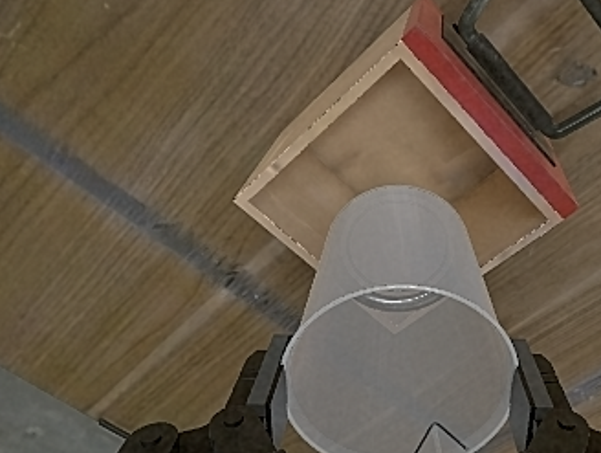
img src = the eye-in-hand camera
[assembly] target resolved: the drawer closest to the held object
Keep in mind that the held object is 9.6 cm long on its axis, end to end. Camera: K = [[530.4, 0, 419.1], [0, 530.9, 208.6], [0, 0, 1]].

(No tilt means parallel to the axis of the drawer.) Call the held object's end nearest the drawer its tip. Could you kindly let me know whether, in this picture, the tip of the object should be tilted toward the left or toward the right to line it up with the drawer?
The tip should be tilted toward the right.
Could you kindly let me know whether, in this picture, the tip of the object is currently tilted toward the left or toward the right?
The tip is tilted toward the left.
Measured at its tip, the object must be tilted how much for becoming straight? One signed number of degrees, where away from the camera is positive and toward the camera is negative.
-6.8°
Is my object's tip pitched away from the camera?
Yes.
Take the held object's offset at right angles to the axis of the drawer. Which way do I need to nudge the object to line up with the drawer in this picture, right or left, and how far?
Left, 2.5 mm
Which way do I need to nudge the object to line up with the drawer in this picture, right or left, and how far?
Left, 2.5 mm
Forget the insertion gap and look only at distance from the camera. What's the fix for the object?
Move it toward the camera.
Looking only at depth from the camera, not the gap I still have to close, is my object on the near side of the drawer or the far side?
It's on the far side.
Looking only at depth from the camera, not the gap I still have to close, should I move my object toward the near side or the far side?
Toward the near side.
